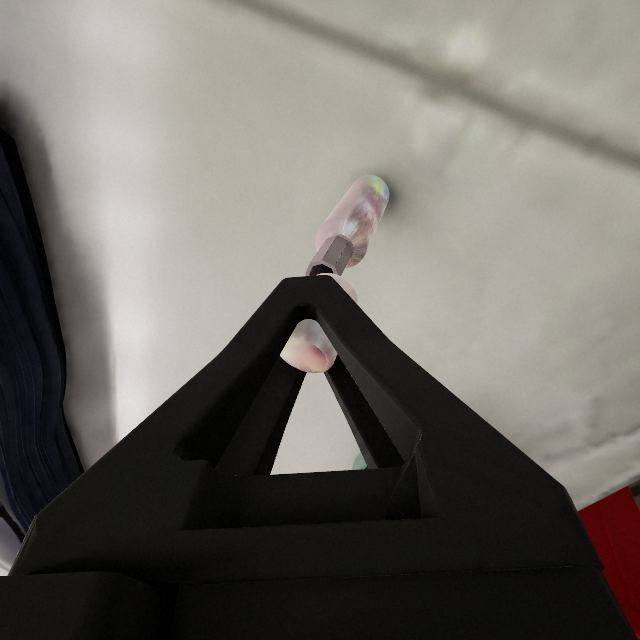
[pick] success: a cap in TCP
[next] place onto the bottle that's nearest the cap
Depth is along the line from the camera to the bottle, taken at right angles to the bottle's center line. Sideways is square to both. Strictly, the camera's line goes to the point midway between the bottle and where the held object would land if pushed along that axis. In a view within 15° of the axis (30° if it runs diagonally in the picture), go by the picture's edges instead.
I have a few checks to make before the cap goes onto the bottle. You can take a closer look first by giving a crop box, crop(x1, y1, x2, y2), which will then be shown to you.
crop(260, 190, 430, 360)
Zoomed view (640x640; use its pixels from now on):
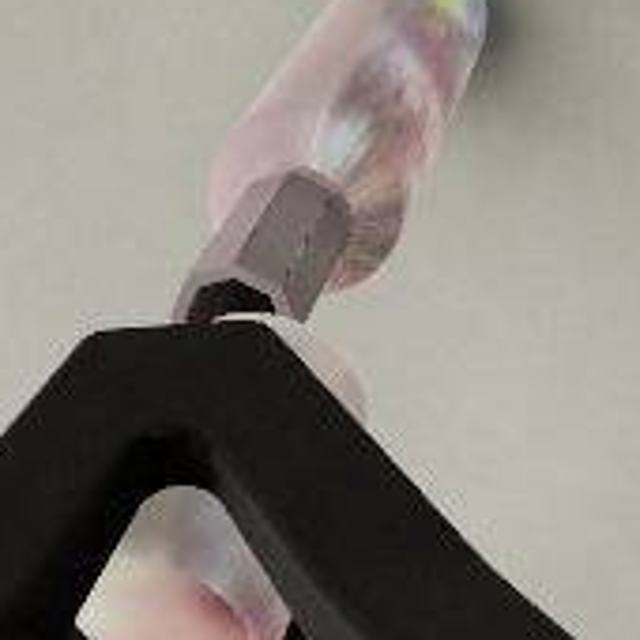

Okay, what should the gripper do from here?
Tilt the cap's rear end 12 deg towards the camera, pivoting on its leading end. Move the cap 5.8 mm left and 7.1 mm away from the camera. Then slide it straight on.

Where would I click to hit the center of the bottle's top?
[234, 324]

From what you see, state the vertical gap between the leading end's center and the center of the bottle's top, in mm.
16.6

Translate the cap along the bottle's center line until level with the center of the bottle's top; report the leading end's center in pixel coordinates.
[319, 296]
